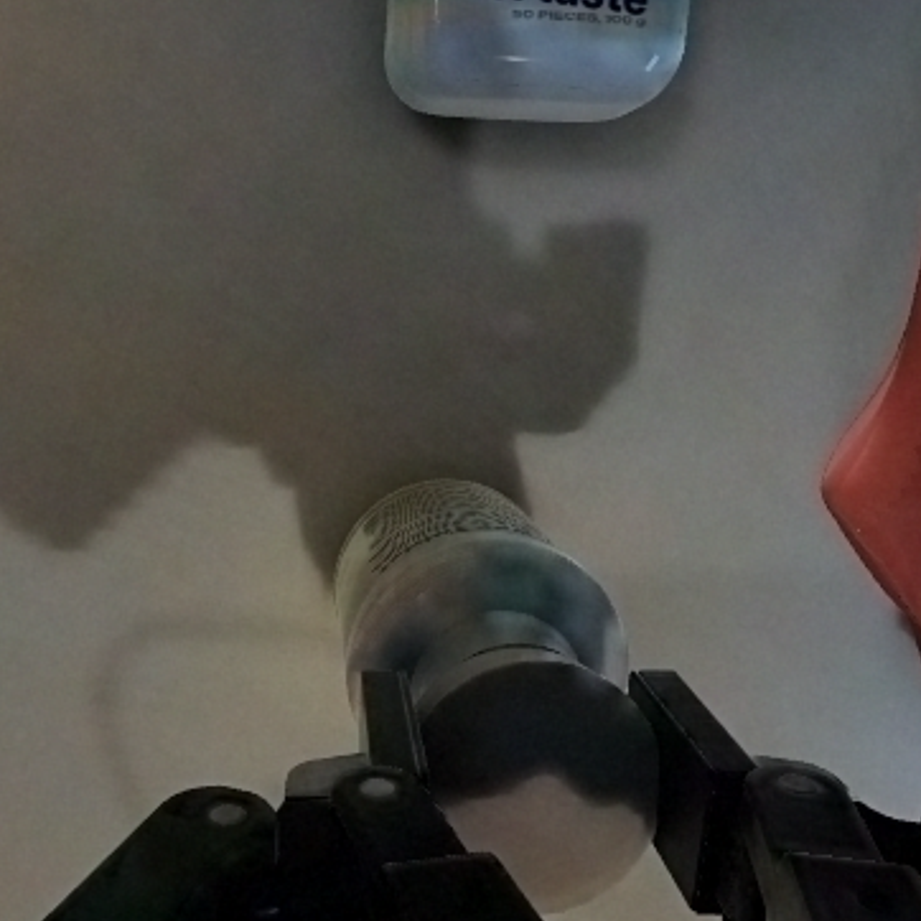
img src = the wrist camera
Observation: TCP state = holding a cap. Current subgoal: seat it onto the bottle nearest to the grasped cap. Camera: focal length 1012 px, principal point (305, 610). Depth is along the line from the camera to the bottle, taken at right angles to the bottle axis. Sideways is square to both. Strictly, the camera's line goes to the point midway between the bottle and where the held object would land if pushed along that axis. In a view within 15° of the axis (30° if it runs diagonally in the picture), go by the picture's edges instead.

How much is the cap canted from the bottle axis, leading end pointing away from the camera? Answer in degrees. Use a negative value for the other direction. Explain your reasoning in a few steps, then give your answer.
If it were straight, the cap would be seen about 29° from end-on
It's seen about 19° from end-on
Its tail end leans 29 - 19 = 10° closer to the camera, so its leading end points farther from the camera
Final answer: +10

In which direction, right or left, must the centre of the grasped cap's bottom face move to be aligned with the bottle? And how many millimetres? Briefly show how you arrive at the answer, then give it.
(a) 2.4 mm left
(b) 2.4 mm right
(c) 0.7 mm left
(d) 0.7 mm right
Leading end at (517, 768), bottle at (512, 725)
Gap along the axis ≈ 15.3 mm
Pushed straight on, it lands at (498, 728)
Its miss has a component of 13.8 px left
Scale that way ≈ 5.73 px/mm
Offset = 13.8 / 5.73 = 2.4 mm
Final answer: b
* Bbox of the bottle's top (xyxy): [424, 642, 600, 804]
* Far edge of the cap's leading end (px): (571, 872)
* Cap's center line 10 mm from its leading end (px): (531, 785)
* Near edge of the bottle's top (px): (476, 651)
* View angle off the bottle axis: 27°
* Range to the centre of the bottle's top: 18.3 cm
